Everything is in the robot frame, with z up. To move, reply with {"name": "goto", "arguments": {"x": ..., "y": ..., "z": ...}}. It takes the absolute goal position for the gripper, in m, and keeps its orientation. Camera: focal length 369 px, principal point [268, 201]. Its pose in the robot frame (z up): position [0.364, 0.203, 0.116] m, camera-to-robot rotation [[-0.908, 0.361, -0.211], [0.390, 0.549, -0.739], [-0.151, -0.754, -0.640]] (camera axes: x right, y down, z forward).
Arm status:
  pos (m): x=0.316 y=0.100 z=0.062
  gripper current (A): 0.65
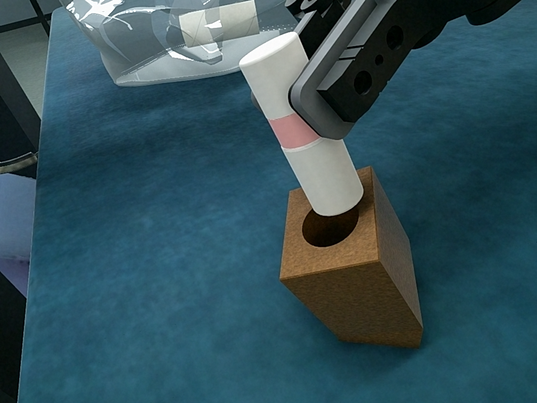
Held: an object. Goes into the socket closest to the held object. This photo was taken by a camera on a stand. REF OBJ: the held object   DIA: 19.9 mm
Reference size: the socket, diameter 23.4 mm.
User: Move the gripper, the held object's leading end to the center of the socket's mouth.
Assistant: {"name": "goto", "arguments": {"x": 0.321, "y": 0.102, "z": 0.055}}
